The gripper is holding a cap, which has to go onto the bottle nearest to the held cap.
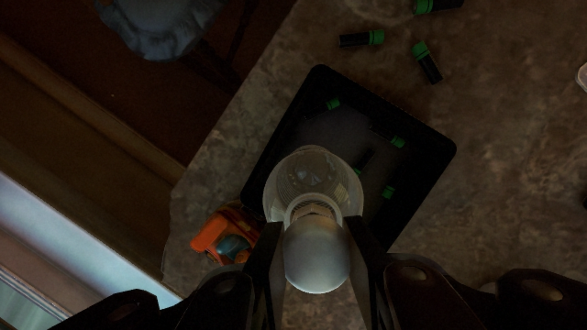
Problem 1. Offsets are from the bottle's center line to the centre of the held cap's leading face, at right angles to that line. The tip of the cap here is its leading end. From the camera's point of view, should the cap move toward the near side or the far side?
Toward the near side.
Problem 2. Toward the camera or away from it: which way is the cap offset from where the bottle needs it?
Away
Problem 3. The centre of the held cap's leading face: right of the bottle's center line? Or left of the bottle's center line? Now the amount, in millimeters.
right, 0.3 mm
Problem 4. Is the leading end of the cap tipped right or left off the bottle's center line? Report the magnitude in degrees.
left, 1°
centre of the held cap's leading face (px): (314, 247)
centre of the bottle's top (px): (313, 232)
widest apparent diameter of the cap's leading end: 67 px
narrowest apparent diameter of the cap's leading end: 64 px
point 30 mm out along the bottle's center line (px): (315, 274)
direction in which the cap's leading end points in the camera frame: [0.05, -0.11, 0.99]
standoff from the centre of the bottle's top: 6.9 mm
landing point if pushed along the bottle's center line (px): (314, 239)
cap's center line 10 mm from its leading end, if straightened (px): (315, 260)
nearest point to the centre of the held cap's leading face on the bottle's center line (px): (313, 239)
